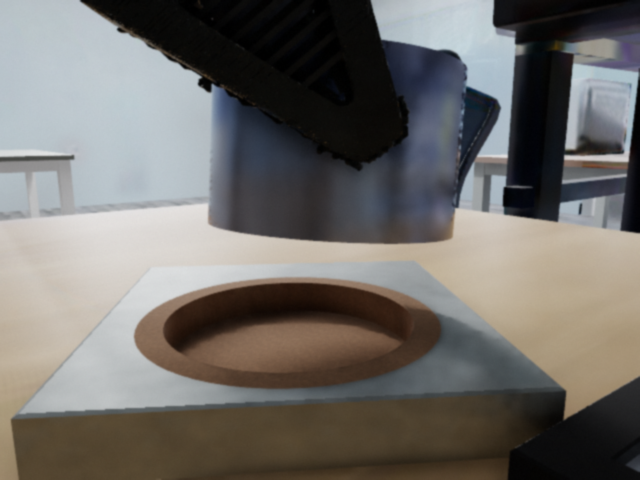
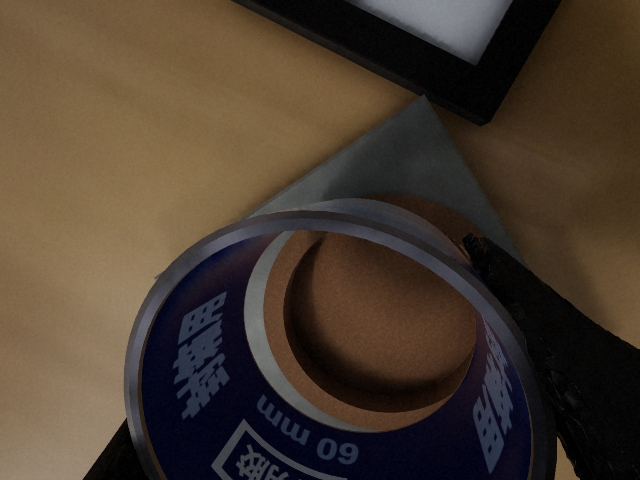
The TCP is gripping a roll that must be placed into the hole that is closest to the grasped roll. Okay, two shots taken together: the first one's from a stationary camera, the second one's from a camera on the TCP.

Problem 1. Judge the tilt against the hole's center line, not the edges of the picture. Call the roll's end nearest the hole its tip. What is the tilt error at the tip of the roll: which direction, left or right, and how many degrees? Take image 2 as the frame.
Right, 5°

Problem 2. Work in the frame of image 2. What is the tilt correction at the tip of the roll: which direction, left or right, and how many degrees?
Left, 5°

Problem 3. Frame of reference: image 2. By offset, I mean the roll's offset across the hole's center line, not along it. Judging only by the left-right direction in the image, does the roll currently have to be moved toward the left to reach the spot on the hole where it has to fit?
No

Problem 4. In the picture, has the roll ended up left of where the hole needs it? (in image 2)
Yes

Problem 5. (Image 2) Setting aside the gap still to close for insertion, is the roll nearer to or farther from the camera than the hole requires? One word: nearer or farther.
nearer

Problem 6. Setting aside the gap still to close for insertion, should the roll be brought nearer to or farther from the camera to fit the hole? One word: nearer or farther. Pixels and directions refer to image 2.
farther

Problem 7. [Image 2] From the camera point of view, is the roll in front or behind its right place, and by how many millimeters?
In front, 9.7 mm
